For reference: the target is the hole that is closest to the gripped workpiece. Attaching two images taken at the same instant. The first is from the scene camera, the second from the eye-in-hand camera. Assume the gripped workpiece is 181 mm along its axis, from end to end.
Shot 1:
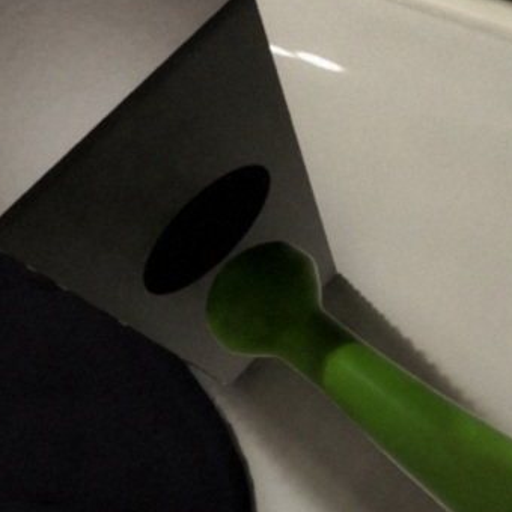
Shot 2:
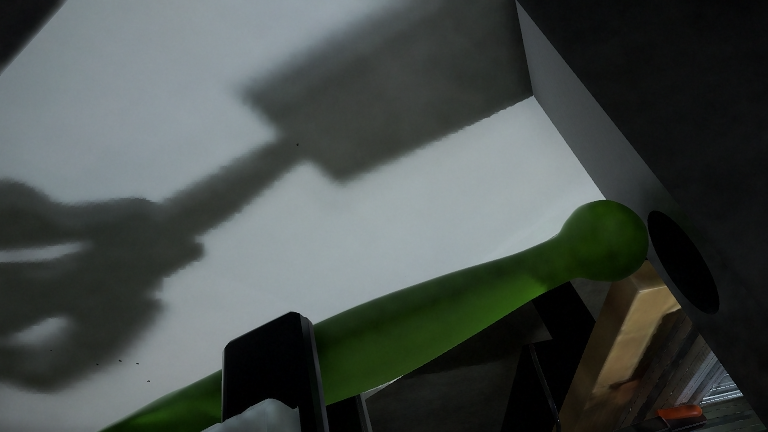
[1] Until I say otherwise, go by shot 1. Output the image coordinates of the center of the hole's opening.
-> (210, 231)
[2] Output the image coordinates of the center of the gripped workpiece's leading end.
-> (226, 265)
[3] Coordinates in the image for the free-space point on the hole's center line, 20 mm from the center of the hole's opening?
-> (302, 314)
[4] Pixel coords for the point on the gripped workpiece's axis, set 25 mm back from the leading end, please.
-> (335, 365)
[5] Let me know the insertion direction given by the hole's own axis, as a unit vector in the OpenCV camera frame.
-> [-0.73, -0.64, 0.24]
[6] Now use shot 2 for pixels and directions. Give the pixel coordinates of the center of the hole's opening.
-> (680, 262)
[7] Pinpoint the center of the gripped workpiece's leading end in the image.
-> (644, 225)
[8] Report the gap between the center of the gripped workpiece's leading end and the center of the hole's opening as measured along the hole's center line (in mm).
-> 2
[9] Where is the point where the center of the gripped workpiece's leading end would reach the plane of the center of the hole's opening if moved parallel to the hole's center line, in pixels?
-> (653, 221)
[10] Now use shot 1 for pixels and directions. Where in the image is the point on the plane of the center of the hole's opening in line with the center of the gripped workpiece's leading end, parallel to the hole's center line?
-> (218, 258)
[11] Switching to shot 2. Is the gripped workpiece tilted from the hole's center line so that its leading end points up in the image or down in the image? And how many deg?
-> 3° down
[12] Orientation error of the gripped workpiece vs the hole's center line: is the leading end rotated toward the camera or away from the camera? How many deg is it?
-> 1° toward
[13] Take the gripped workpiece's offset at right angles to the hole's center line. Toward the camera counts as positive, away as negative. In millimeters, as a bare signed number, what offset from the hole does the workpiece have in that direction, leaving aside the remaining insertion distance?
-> -1
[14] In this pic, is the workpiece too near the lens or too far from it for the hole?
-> Too far
